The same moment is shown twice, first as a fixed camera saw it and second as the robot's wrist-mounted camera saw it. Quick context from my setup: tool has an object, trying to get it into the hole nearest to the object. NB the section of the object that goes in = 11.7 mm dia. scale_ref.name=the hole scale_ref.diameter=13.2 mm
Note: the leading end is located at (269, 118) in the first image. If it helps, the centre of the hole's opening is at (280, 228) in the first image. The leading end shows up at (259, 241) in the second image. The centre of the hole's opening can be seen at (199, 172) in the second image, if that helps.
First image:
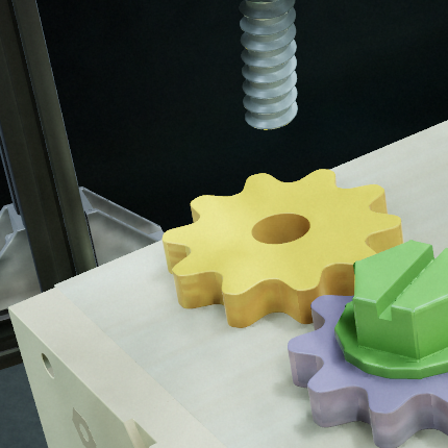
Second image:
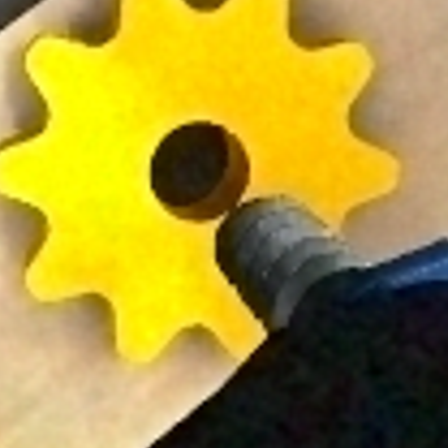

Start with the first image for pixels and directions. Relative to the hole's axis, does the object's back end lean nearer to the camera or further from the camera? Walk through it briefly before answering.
If it were straight, the object would be seen about 63° from end-on
It's seen about 53° from end-on
Its back end leans 63 - 53 = 10° nearer to the camera, so its leading end points further from the camera
So: nearer
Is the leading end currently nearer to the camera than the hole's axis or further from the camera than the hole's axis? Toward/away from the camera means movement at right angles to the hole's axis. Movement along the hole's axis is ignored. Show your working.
The first image: leading end at (269, 118), hole at (280, 228)
The second image: leading end at (259, 241), hole at (199, 172)
Let g be the gap along the axis, d the offset away from the first image's camera, and s the offset to the right in the first image
s ≈ 1.4 mm
In the first image it looks 23.7 mm out along the axis: 0.86 g + 0.51 d = 23.7
In the second image it looks 10.0 mm out along the axis: 0.23 g - 0.79 d + 0.56 s = 10.0
Solving: g = 29.4 mm, d = -3.1 mm
So: nearer
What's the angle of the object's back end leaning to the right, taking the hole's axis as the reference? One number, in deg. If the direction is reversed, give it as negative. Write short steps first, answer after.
Leading end at (269, 118)
20 mm back along its center line: (267, 42)
If it were straight, that would be at (256, 35)
The difference has a component of 9.5 px to the right
At about 4.77 px/mm, that's 9.5 / 4.77 = 2.0 mm
Its back end leans asin(2.0 / 20) = 6° that way, so its leading end points to the left
So: 6
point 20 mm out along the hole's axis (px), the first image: (268, 150)
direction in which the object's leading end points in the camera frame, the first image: [-0.01, 0.76, 0.65]
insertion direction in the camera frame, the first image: [0.11, 0.85, 0.52]
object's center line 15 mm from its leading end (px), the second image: (308, 297)
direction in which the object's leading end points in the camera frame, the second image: [-0.25, -0.35, 0.90]
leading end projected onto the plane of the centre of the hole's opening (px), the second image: (213, 193)
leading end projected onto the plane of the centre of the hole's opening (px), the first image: (287, 234)
